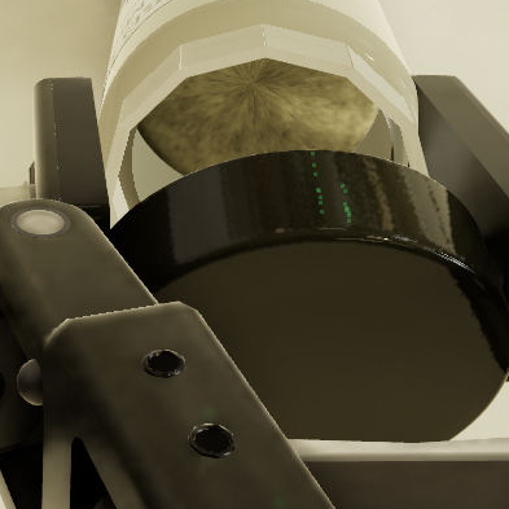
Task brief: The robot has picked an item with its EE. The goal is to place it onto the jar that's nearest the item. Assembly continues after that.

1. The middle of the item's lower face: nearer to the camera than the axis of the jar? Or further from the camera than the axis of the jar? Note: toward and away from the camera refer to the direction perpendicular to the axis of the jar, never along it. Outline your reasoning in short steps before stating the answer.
Leading end at [281, 290], jar at [264, 202]
Gap along the axis ≈ 10.7 mm
Pushed straight on, it lands at [276, 246]
Its miss has a component of 45.0 px further from the camera
Scale that way ≈ 7.66 px/mm
Offset = 45.0 / 7.66 = 5.9 mm
Final answer: Further

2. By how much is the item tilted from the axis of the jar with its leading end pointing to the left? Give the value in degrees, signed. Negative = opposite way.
4

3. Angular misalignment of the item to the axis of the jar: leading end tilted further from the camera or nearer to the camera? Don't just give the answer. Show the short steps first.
Leading end at [281, 290]
10 mm back along its center line: [296, 364]
If it were straight, that would be at [286, 336]
The difference has a component of 32.2 px further from the camera
At about 8.38 px/mm, that's 32.2 / 8.38 = 3.8 mm
Its rear end leans asin(3.8 / 10) = 22° that way, so its leading end points nearer to the camera
Final answer: Nearer

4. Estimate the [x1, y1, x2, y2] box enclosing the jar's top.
[103, 48, 433, 344]

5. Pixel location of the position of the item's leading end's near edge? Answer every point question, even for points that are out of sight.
[273, 149]

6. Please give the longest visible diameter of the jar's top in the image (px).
330 px

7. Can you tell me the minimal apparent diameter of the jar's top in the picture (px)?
293 px

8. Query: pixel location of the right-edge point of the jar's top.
[433, 188]

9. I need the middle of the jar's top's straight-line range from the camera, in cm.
16.0 cm
